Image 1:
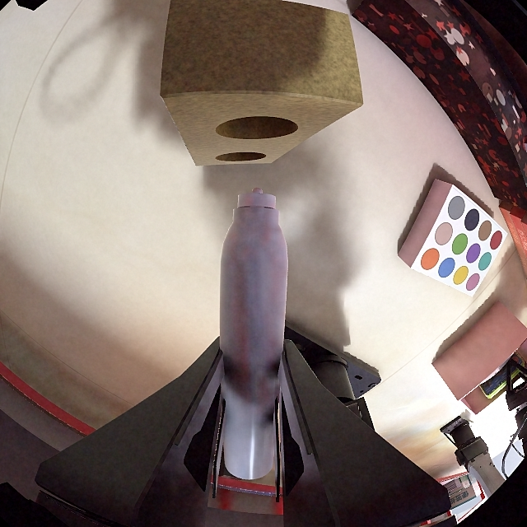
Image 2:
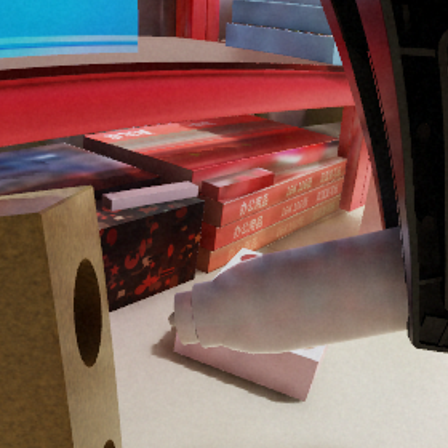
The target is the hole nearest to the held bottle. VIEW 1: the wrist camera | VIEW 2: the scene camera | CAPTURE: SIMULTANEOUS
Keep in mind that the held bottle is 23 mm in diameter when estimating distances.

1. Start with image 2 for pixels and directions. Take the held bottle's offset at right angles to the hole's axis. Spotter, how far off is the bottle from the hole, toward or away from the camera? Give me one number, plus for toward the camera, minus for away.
-0.9 mm

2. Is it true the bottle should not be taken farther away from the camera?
Yes

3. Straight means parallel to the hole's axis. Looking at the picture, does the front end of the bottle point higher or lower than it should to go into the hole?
lower

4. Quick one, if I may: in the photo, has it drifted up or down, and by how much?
Down, 2.9 mm

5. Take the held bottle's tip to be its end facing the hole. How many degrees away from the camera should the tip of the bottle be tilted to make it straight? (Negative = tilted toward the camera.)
-8°
